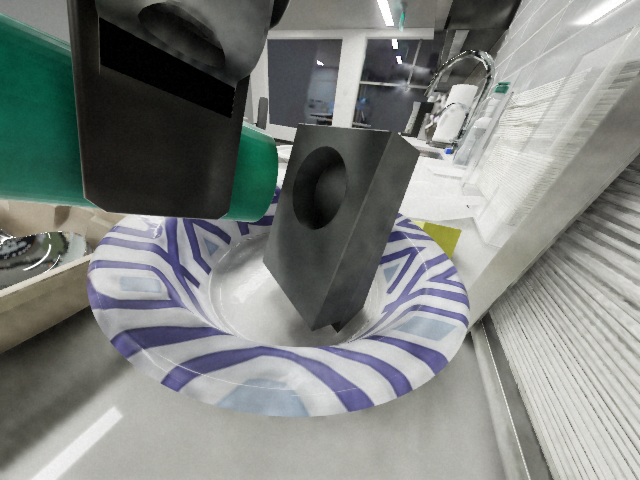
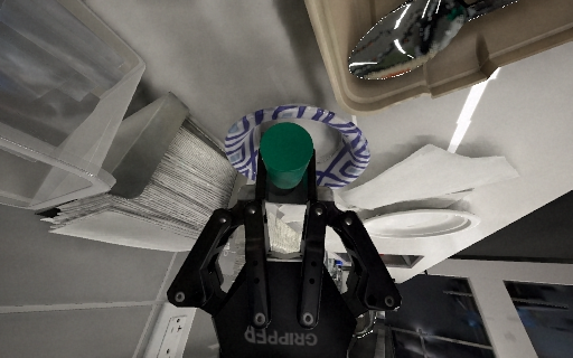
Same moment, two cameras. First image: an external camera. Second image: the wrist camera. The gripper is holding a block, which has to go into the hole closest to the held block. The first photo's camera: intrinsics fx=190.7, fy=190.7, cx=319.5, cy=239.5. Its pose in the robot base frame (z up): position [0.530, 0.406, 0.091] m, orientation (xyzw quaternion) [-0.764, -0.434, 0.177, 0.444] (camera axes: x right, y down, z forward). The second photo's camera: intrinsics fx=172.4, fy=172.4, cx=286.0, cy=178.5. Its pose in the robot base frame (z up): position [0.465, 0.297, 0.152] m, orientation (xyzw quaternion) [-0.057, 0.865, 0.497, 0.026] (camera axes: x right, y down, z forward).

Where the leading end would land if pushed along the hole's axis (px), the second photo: (284, 178)
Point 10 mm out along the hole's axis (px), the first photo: (294, 183)
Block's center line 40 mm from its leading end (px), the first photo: (64, 129)
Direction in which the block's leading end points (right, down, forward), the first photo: [0.74, 0.03, 0.68]
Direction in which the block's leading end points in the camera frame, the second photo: [-0.02, 0.21, 0.98]
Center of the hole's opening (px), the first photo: (315, 189)
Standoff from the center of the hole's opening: 22.4 mm
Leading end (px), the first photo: (256, 178)
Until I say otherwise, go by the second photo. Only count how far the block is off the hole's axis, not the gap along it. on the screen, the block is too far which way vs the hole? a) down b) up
b
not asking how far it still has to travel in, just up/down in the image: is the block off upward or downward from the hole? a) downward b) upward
b
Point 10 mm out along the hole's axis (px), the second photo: (281, 177)
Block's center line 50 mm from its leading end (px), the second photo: (287, 152)
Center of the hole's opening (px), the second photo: (281, 180)
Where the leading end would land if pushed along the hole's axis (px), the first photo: (308, 191)
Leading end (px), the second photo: (285, 172)
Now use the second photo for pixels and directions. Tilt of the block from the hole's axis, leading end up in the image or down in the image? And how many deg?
0 deg
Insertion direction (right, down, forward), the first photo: [0.75, 0.03, 0.66]
